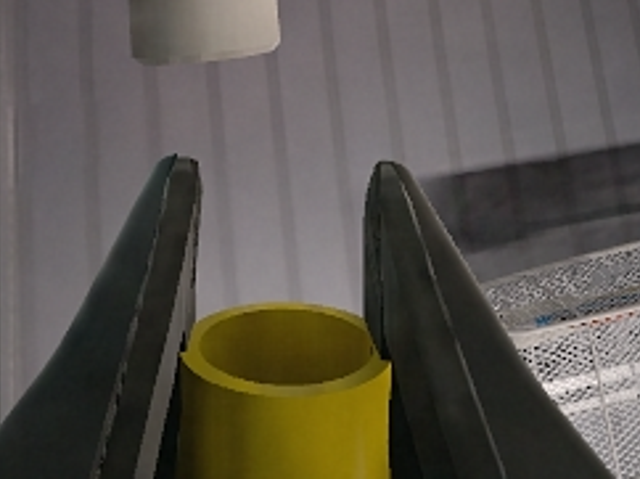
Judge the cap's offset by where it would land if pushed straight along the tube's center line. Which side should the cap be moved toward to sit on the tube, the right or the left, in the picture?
left
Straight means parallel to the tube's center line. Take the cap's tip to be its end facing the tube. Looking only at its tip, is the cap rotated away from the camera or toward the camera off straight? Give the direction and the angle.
Away from the camera, 2°
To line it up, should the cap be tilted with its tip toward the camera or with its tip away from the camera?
Tilt it 2° with its tip toward the camera.
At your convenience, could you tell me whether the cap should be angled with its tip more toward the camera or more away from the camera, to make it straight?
Toward
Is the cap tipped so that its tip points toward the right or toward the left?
Its tip points toward the right.
